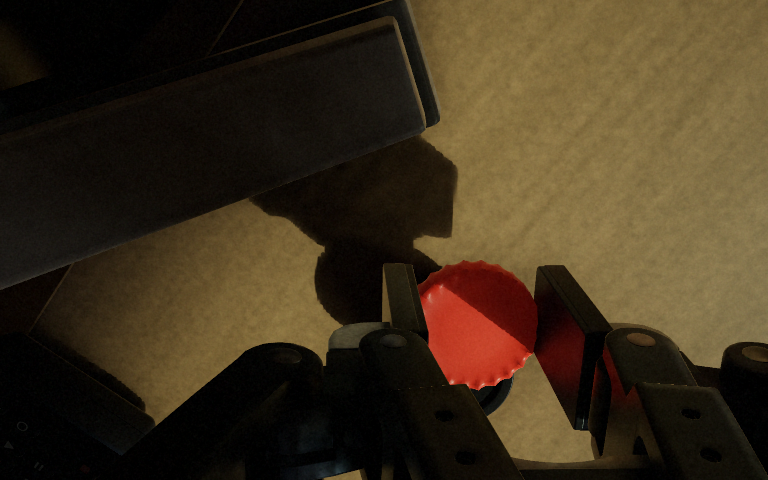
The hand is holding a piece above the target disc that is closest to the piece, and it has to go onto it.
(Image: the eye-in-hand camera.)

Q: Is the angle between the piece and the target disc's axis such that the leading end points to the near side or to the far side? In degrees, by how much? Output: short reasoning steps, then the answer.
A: Leading end at (468,320)
10 mm back along its center line: (475,339)
If it were straight, that would be at (470,340)
The difference has a component of 1.3 px to the near side
At about 3.81 px/mm, that's 1.3 / 3.81 = 0.3 mm
Its rear end leans asin(0.3 / 10) = 2° that way, so its leading end points to the far side
So: 2 deg to the far side

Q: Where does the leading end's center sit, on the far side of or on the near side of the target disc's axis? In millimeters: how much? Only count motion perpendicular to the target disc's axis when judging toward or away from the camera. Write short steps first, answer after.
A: Leading end at (468,320), target disc at (451,374)
Gap along the axis ≈ 4.2 mm
Pushed straight on, it lands at (468,312)
Its miss has a component of 62.0 px to the near side
Scale that way ≈ 3.45 px/mm
Offset = 62.0 / 3.45 = 18.0 mm
So: 18.0 mm to the near side

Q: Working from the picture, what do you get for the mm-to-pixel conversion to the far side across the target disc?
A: 3.3

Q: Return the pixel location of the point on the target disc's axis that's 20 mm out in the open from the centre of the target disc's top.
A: (451,421)

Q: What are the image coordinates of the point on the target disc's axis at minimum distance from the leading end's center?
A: (451,383)
